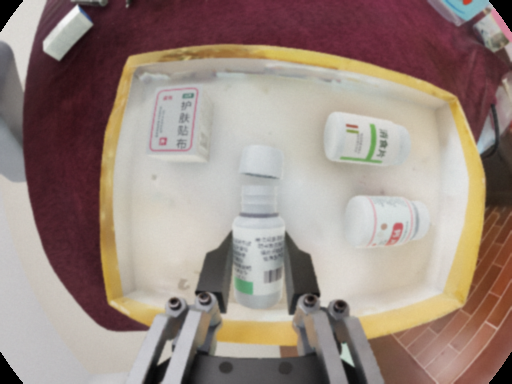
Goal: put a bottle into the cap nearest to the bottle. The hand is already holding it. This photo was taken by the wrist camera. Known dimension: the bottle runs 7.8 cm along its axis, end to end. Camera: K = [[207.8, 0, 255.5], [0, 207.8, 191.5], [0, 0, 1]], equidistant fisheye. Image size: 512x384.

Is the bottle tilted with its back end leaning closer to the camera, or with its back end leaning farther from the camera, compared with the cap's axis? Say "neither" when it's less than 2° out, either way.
neither

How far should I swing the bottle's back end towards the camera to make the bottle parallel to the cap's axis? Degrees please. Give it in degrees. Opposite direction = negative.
-1

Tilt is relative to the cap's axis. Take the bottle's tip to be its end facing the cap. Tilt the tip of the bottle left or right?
Right

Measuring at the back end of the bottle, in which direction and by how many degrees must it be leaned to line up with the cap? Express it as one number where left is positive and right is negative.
+7°
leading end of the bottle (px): (259, 186)
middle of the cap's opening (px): (260, 175)
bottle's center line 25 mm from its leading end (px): (258, 225)
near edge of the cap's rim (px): (260, 174)
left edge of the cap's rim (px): (240, 173)
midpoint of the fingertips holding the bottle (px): (258, 230)
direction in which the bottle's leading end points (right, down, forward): [0.01, -1.00, 0.00]
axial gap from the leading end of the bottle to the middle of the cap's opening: 6.5 mm
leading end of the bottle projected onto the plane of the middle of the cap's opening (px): (260, 175)
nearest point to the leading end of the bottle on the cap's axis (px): (259, 186)
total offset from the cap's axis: 0.9 mm
